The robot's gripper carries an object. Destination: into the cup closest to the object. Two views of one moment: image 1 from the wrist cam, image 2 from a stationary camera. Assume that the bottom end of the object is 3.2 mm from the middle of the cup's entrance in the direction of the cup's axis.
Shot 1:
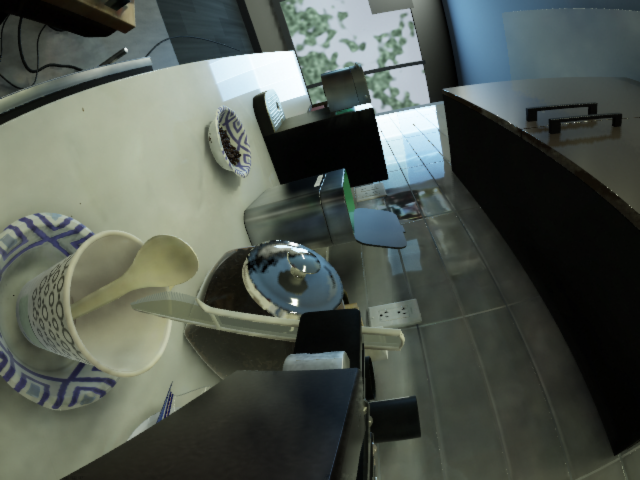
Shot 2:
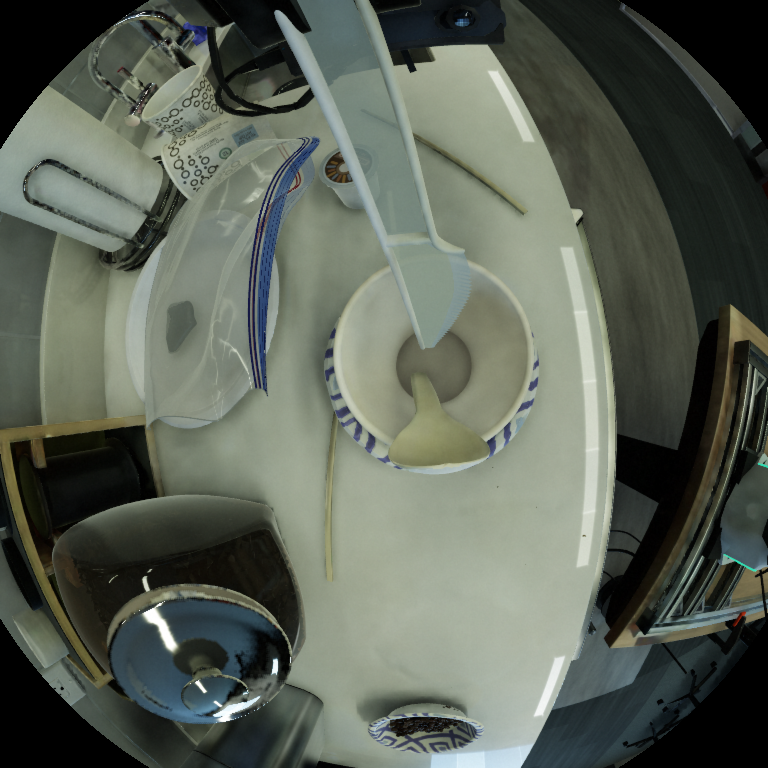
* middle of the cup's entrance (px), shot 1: [126, 303]
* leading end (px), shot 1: [130, 305]
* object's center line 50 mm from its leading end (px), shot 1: [188, 319]
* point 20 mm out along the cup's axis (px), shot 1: [149, 300]
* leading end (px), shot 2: [428, 347]
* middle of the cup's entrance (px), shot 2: [433, 350]
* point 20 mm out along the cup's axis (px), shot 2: [433, 344]
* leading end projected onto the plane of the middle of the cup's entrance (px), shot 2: [429, 348]
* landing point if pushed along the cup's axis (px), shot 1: [127, 306]
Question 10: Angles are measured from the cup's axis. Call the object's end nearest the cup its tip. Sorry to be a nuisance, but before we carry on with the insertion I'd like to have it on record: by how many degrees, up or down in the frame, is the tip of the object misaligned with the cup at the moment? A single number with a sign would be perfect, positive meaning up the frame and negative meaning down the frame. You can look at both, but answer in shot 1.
+12°
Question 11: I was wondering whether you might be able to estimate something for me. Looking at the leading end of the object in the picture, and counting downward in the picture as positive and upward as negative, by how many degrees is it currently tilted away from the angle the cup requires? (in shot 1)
-12°
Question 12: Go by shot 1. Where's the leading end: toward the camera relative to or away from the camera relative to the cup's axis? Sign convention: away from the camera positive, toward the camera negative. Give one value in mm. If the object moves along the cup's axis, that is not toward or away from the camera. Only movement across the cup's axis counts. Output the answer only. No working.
0.2
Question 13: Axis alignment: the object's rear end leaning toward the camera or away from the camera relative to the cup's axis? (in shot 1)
toward
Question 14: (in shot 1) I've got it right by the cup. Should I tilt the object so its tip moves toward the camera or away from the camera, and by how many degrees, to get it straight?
Tip toward the camera, 8°
